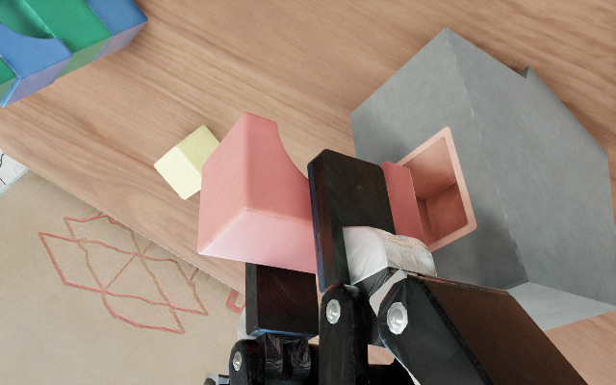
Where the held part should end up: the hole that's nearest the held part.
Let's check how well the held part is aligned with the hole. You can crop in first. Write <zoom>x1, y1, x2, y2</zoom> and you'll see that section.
<zoom>110, 15, 480, 385</zoom>
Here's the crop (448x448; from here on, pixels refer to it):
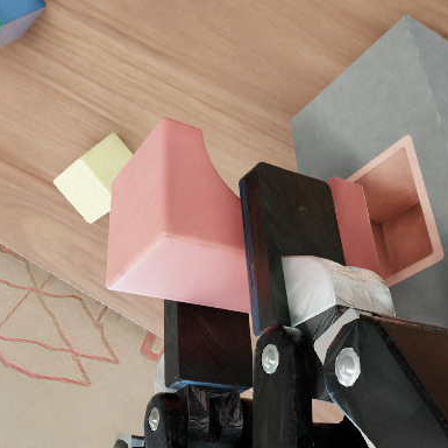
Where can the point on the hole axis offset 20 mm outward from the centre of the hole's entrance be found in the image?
[314, 205]
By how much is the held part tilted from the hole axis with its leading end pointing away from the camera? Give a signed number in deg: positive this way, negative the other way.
0
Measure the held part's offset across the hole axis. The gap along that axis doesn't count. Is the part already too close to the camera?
No
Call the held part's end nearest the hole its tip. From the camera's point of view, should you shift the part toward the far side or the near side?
The near side
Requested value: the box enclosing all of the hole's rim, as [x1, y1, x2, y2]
[323, 145, 434, 303]
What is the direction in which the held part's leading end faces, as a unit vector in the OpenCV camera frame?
[0.83, 0.23, 0.51]
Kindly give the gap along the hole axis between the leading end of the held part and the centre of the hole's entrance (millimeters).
1.4 mm
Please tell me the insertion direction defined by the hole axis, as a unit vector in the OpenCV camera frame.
[0.82, 0.26, 0.51]
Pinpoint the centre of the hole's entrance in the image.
[371, 225]
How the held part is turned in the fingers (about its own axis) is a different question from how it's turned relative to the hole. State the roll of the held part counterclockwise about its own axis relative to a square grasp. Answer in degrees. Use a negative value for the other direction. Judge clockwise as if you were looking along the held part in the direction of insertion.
-1
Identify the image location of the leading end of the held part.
[335, 255]
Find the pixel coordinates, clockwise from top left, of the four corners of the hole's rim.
[323, 203], [404, 145], [434, 253], [339, 303]
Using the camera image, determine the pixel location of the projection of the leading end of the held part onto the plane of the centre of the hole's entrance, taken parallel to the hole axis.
[339, 256]
